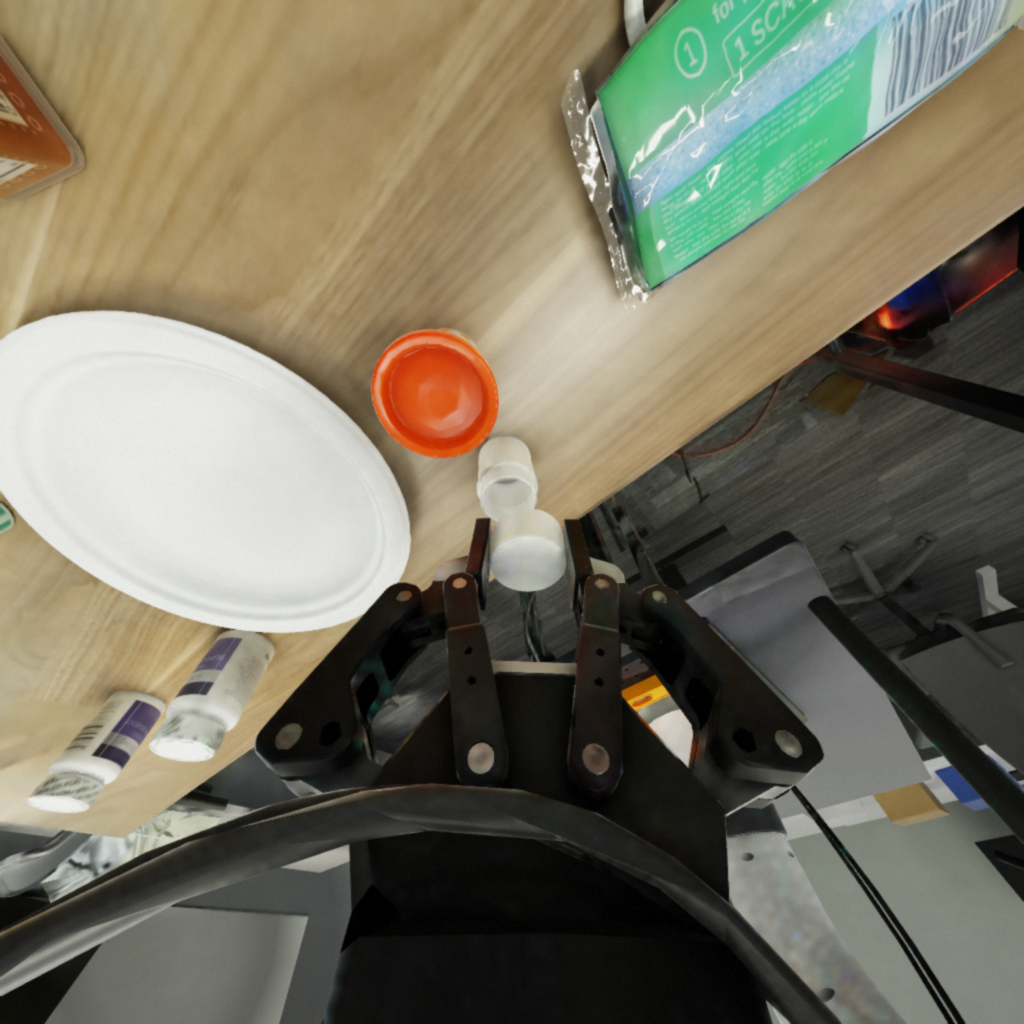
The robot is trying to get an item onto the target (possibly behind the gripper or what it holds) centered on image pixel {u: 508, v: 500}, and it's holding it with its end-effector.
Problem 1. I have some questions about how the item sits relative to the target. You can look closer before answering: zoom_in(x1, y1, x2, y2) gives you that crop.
zoom_in(450, 440, 590, 580)
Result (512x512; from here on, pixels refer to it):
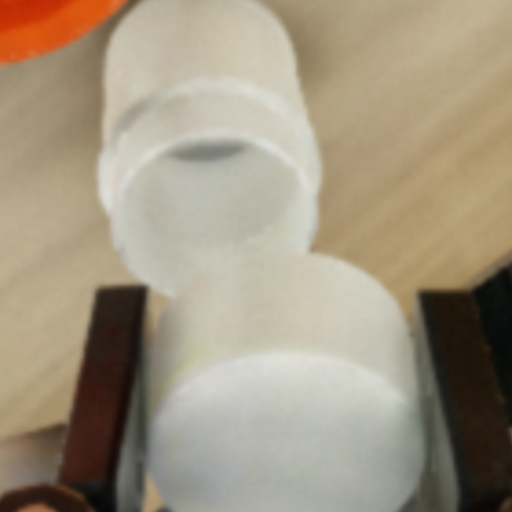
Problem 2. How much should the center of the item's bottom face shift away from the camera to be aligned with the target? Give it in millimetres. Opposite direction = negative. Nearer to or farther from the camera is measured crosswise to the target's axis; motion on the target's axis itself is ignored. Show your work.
Leading end at (281, 353), target at (213, 222)
Gap along the axis ≈ 26.3 mm
Pushed straight on, it lands at (265, 236)
Its miss has a component of 19.1 px away from the camera
Scale that way ≈ 5.82 px/mm
Offset = 19.1 / 5.82 = 3.3 mm
Answer: -3.3
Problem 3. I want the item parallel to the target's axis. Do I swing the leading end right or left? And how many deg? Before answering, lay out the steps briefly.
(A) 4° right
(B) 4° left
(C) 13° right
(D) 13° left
Leading end at (281, 353)
20 mm back along its center line: (285, 466)
If it were straight, that would be at (296, 464)
The difference has a component of 11.0 px left
At about 8.75 px/mm, that's 11.0 / 8.75 = 1.3 mm
Its back end leans asin(1.3 / 20) = 4° that way, so its leading end points right
Answer: B
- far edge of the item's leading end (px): (289, 446)
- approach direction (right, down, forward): [-0.05, -0.58, 0.81]
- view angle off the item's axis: 41°
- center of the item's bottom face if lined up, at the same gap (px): (223, 338)
